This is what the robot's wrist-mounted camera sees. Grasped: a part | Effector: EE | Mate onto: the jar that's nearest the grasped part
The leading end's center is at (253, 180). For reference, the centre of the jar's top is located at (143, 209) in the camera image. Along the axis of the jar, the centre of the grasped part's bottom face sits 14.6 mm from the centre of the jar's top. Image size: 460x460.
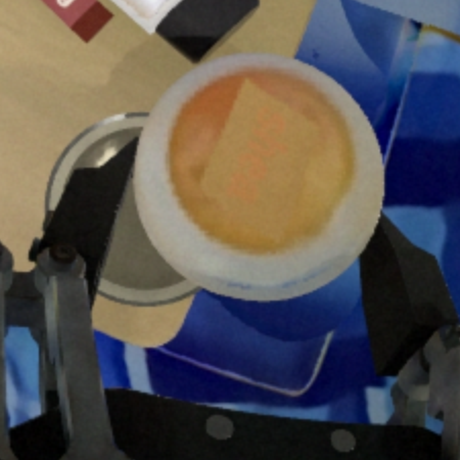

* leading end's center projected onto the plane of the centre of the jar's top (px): (244, 182)
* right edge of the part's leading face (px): (362, 179)
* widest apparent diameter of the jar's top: 201 px
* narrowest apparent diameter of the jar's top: 192 px
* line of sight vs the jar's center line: 1 degree
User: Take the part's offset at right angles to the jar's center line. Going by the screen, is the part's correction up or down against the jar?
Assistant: The correction is down on the screen.
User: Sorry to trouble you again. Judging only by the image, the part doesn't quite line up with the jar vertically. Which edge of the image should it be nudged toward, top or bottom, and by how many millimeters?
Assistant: Bottom, 9 mm
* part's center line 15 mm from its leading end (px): (267, 171)
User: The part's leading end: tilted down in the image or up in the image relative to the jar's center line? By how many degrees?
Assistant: down, 7 degrees
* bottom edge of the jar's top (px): (142, 307)
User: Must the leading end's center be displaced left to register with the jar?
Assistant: yes
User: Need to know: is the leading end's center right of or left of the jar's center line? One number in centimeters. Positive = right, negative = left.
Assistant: 3.1
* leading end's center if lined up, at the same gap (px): (143, 210)
